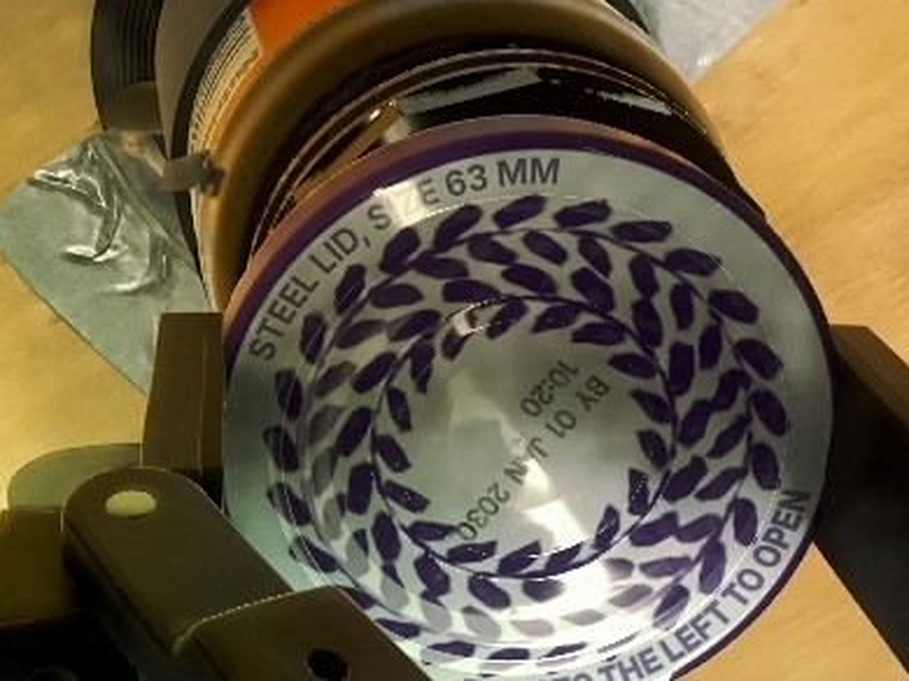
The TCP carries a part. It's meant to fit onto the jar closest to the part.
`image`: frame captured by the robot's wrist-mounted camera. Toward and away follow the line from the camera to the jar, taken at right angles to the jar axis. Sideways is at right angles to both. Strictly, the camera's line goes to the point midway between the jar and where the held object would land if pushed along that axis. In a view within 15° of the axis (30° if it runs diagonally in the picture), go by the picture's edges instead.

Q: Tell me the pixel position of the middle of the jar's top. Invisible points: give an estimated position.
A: (522, 337)

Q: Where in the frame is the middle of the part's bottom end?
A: (506, 405)

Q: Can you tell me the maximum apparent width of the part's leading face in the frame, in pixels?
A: 605 px

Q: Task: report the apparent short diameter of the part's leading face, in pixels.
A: 551 px

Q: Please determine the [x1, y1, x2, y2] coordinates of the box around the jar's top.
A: [259, 83, 782, 566]

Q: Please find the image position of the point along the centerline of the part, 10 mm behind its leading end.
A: (526, 446)

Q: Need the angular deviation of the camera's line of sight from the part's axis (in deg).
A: 27 deg

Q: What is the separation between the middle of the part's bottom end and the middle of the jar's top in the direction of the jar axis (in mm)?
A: 6 mm

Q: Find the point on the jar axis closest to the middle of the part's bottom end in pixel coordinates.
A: (537, 363)

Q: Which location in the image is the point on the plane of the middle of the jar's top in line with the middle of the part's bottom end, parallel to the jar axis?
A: (493, 378)

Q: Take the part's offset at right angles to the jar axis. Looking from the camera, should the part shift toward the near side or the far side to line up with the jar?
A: Near side

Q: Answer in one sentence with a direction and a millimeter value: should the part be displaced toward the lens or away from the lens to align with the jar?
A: It should be displaced 3 mm toward the lens.

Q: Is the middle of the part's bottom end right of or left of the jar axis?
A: left

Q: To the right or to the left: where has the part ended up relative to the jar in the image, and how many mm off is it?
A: To the left, 5 mm

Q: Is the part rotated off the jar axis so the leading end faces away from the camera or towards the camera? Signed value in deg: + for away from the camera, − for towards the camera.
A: 4

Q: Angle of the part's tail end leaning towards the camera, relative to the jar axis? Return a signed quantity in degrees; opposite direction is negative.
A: 4
